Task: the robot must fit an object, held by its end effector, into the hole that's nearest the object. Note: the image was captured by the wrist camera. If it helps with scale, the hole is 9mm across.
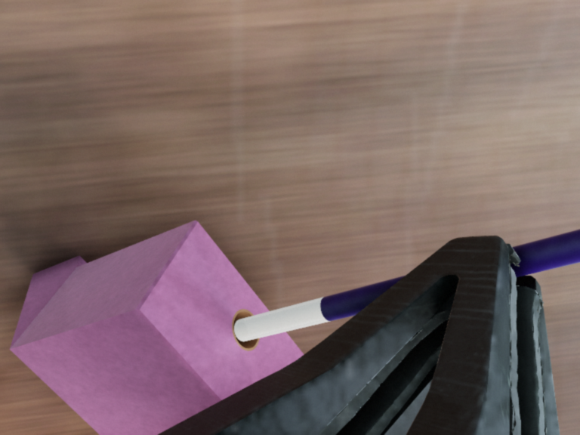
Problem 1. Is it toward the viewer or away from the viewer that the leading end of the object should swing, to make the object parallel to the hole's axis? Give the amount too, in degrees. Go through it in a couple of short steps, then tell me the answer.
If it were straight, the object would be seen about 50° from end-on
It's seen about 47° from end-on
Its rear end leans 50 - 47 = 3° toward the viewer, so its leading end points away from the viewer
Final answer: Toward, 3°

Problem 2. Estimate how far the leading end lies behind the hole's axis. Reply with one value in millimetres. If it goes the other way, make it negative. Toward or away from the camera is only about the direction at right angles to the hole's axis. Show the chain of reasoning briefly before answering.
Leading end at (242, 330), hole at (246, 329)
Gap along the axis ≈ 0.9 mm
Pushed straight in, it lands at (239, 330)
Its miss has a component of 6.9 px toward the viewer
Scale that way ≈ 2.68 px/mm
Offset = 6.9 / 2.68 = 2.6 mm
Final answer: -2.6

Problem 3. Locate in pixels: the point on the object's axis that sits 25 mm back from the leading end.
(324, 309)

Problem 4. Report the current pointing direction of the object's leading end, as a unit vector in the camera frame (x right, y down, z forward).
[-0.76, 0.28, 0.59]

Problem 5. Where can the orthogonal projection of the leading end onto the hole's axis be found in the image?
(248, 329)
